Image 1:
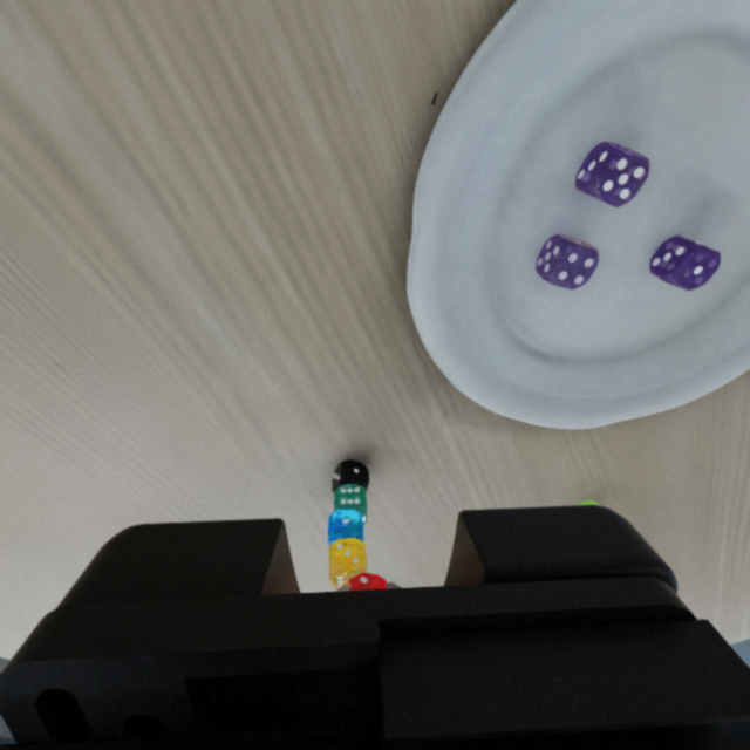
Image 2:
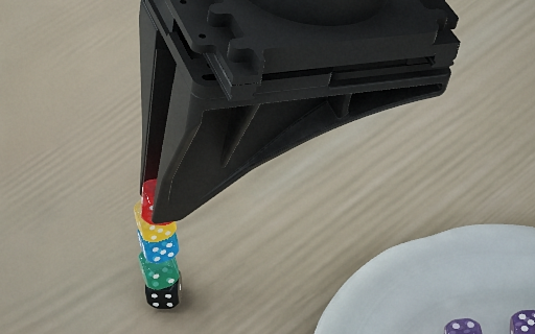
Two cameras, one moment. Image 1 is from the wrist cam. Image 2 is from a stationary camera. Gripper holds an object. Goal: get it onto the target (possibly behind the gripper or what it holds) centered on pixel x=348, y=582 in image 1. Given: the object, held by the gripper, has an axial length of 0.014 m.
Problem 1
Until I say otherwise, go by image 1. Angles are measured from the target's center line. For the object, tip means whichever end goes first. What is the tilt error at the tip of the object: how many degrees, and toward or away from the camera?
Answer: 12° away from the camera
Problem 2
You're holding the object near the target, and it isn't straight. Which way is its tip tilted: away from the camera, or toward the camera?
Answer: away
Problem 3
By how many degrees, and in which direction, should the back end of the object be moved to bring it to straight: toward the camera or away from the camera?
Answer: 12°, away from the camera
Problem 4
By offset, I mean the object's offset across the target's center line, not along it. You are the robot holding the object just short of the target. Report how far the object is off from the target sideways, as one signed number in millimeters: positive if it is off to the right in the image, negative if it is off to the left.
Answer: +6 mm
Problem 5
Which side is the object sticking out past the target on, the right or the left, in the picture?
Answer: right
